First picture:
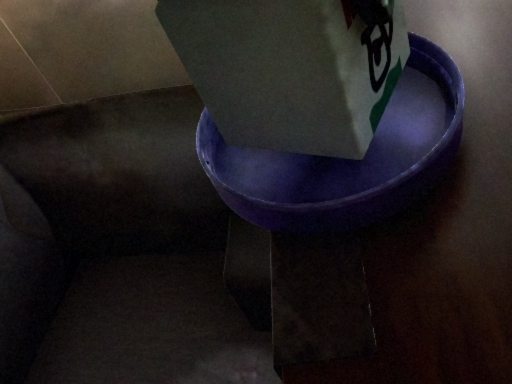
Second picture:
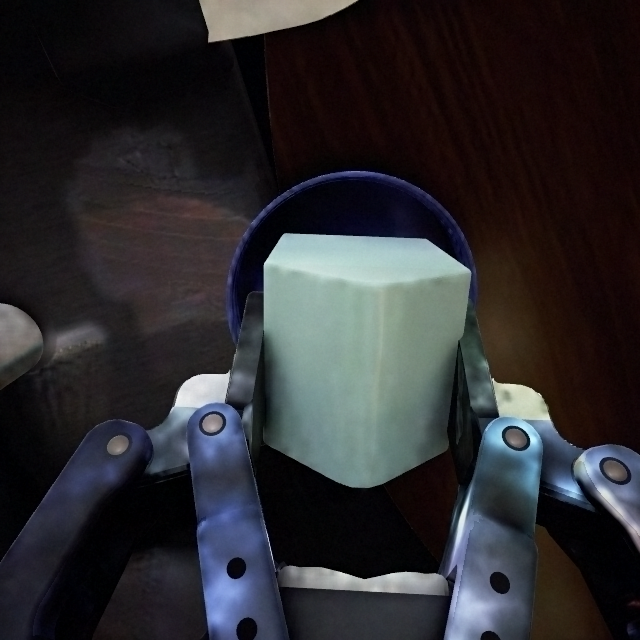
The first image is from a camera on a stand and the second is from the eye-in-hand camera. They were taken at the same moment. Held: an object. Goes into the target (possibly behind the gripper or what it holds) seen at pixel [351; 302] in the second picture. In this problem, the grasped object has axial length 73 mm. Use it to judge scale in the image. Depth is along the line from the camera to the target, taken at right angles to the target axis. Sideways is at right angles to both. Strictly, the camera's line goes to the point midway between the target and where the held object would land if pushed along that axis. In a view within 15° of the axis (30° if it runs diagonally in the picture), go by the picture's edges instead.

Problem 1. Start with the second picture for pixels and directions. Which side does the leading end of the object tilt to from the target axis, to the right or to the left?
right

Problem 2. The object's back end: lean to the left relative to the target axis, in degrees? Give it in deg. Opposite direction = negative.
3
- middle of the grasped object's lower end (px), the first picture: (318,100)
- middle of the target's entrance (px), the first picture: (321,104)
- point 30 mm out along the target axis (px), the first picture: (302,31)
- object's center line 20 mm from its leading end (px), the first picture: (302,53)
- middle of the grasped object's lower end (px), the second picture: (350,304)
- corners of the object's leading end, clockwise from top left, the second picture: (282,232), (427,238), (413,371), (280,365)
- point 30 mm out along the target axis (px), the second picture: (361,326)
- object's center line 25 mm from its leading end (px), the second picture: (354,326)
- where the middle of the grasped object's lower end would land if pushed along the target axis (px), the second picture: (350,303)
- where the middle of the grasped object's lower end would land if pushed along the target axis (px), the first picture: (319,104)
